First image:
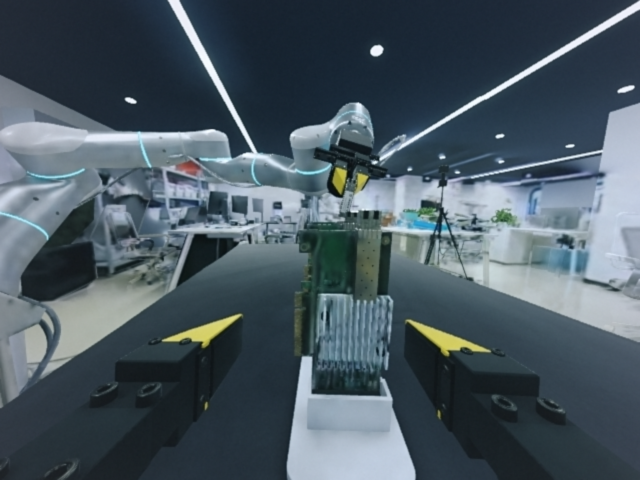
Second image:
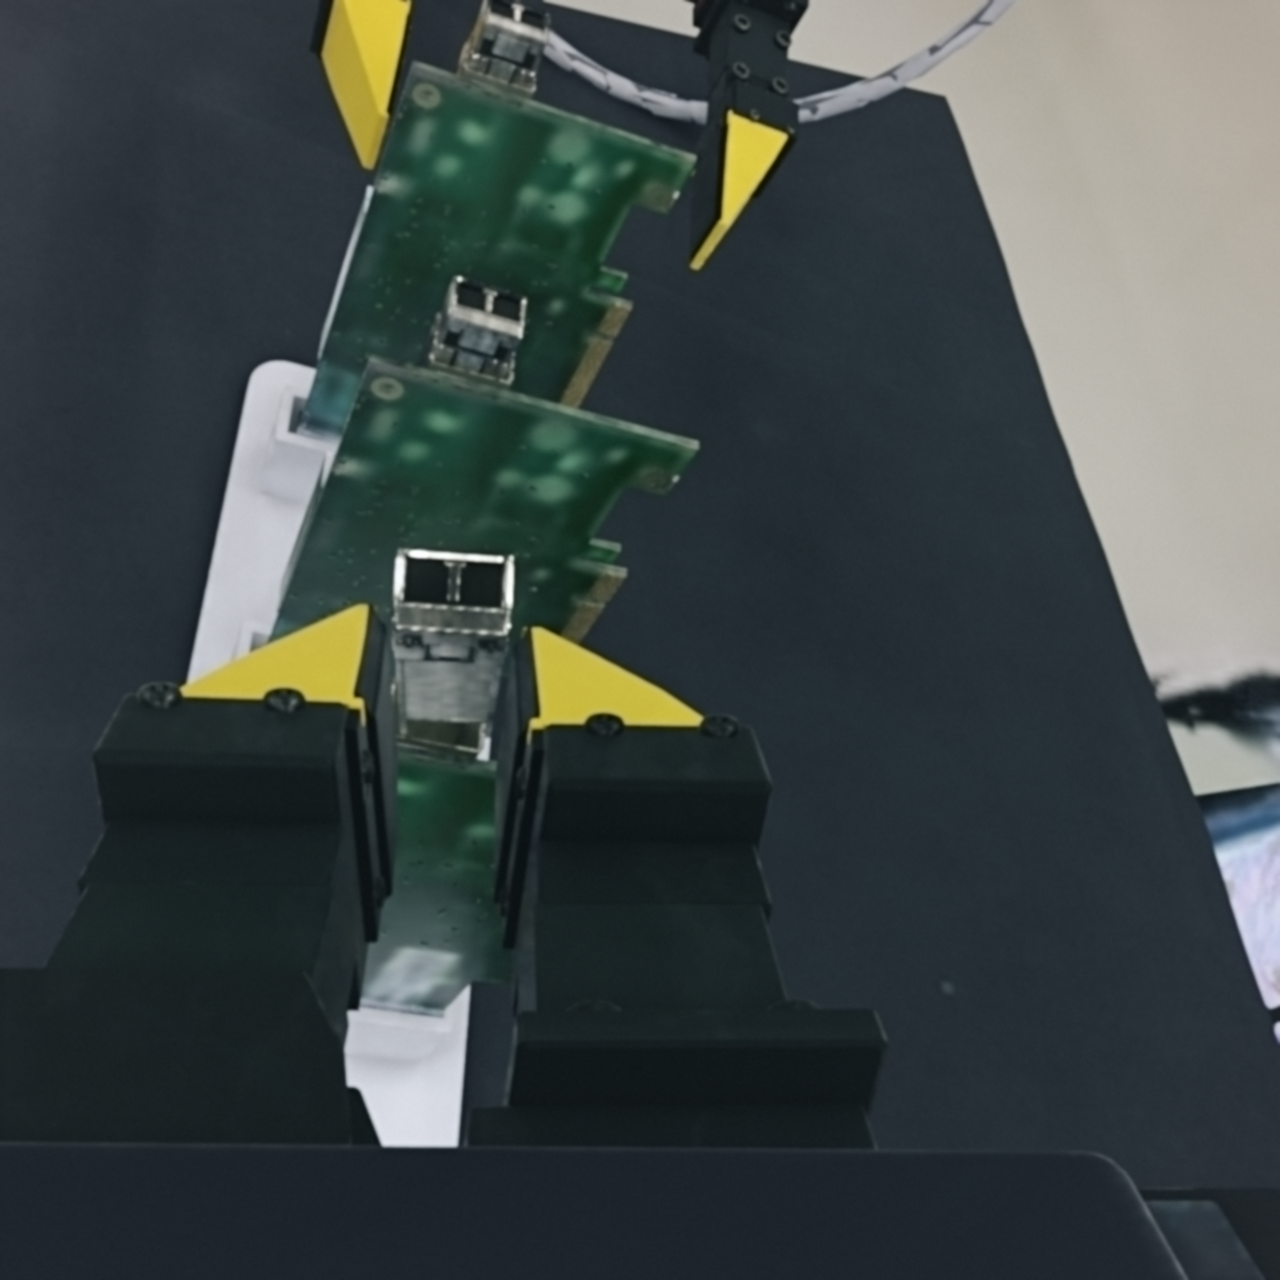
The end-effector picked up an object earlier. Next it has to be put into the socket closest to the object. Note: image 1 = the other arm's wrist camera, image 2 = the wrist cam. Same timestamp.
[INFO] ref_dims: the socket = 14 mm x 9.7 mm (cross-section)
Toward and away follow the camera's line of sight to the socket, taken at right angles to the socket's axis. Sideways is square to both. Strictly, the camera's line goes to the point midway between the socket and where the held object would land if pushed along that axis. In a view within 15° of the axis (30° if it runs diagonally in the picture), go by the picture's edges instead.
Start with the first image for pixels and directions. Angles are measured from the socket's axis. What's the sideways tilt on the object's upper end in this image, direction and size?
Right, 12°
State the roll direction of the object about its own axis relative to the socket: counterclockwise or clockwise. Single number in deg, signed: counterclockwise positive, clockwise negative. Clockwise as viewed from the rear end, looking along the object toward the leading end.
3
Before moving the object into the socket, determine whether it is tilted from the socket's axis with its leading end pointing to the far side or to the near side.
Near side
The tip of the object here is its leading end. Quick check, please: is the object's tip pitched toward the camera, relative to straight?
Yes
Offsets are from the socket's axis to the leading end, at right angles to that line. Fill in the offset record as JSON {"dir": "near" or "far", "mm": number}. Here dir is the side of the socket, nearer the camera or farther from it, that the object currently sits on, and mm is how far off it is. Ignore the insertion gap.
{"dir": "far", "mm": 1.5}
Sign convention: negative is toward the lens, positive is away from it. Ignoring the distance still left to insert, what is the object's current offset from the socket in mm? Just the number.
1.5
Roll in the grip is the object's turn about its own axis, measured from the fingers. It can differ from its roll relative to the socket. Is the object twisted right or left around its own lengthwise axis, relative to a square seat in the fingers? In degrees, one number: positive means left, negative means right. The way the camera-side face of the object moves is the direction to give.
1
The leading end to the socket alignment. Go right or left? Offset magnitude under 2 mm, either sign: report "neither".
neither
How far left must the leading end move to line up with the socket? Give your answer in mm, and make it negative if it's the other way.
-0.5
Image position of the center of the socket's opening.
(343, 221)
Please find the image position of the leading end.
(342, 217)
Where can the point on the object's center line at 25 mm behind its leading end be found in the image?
(346, 201)
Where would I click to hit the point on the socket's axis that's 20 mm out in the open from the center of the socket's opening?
(343, 206)
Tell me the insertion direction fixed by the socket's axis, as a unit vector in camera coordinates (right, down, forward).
[-0.02, 0.99, 0.13]
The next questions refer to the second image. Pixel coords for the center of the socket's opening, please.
(437, 714)
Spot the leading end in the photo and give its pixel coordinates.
(446, 710)
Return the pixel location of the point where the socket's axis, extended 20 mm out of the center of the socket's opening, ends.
(474, 652)
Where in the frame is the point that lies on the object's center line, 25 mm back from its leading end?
(449, 663)
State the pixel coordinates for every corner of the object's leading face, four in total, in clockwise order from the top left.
(403, 681), (493, 686), (490, 740), (399, 735)
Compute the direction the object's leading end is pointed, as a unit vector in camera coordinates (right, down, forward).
[-0.14, 0.30, 0.94]
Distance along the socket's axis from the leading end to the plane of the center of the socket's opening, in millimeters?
4.4 mm
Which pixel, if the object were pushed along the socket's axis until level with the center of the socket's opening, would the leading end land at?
(439, 723)
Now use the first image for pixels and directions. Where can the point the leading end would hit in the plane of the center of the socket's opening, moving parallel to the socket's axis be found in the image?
(342, 221)
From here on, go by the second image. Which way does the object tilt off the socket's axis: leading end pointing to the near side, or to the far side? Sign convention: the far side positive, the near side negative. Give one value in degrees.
18
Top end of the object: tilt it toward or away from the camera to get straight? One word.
away
